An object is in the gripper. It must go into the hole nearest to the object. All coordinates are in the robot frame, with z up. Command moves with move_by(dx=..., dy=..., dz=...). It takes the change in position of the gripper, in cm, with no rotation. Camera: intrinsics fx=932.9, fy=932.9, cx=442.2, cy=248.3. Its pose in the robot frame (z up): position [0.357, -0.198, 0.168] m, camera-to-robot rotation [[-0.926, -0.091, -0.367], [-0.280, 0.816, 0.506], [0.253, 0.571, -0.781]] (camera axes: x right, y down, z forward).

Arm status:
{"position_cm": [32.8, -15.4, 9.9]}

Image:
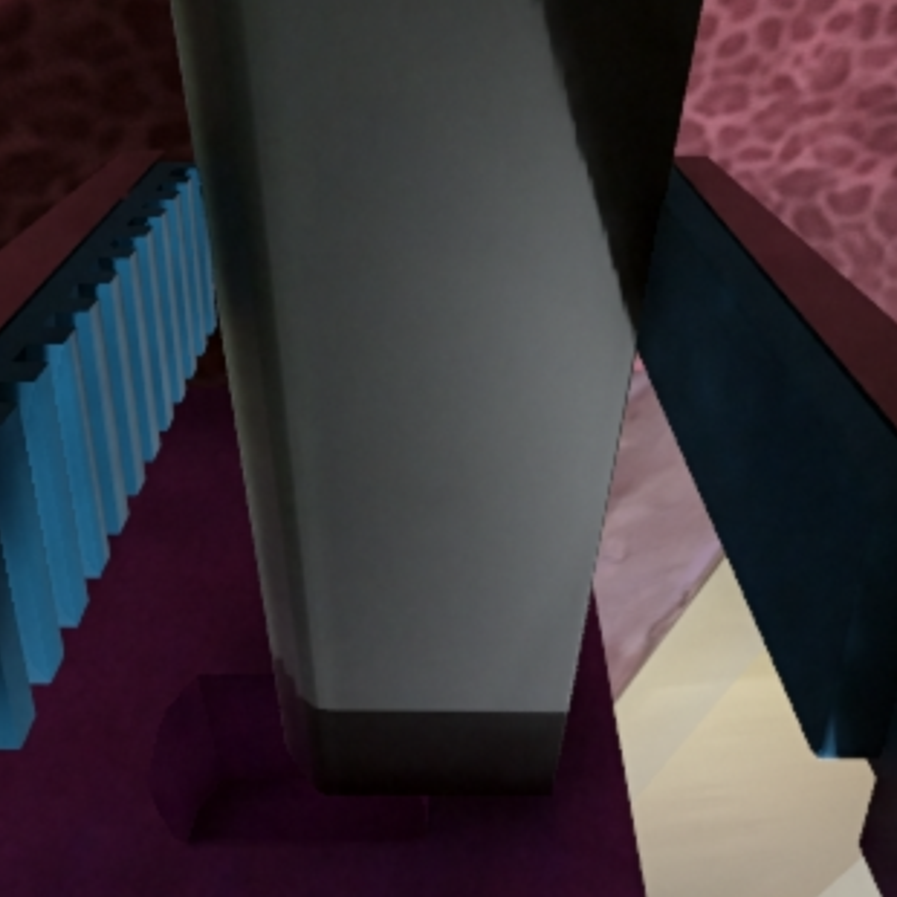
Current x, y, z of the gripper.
[32.8, -15.4, 9.9]
